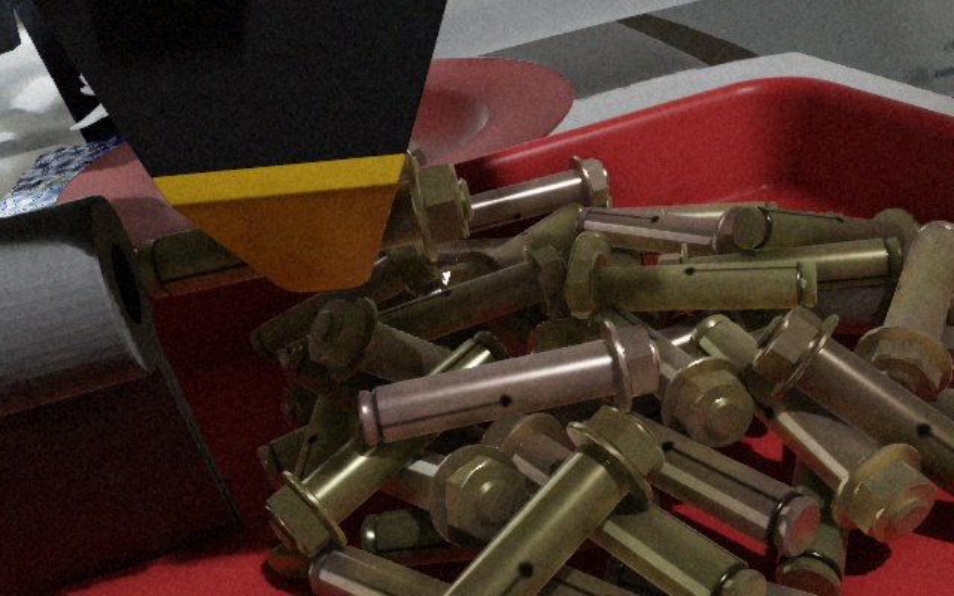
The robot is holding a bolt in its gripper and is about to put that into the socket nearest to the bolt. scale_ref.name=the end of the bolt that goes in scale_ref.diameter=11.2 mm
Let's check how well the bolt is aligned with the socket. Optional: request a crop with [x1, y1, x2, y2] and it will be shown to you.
[40, 170, 240, 370]
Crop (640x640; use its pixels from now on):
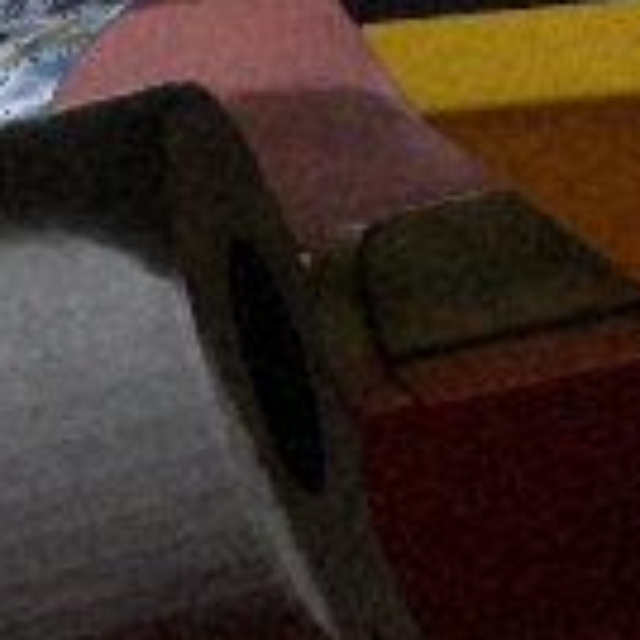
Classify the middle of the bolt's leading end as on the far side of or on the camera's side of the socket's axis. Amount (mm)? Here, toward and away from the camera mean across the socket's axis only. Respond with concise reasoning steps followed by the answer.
Leading end at (346, 322), socket at (278, 367)
Gap along the axis ≈ 3.4 mm
Pushed straight in, it lands at (285, 338)
Its miss has a component of 15.5 px away from the camera
Scale that way ≈ 3.74 px/mm
Offset = 15.5 / 3.74 = 4.1 mm
Final answer: far side, 4.1 mm
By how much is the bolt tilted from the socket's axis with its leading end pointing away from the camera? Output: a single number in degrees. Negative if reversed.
11
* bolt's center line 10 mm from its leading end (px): (514, 284)
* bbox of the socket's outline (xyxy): [228, 236, 325, 497]
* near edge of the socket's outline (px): (248, 375)
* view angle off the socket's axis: 78 deg
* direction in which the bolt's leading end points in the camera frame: [-0.98, 0.21, 0.06]
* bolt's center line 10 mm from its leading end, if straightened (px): (520, 277)
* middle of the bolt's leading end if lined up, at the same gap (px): (339, 350)
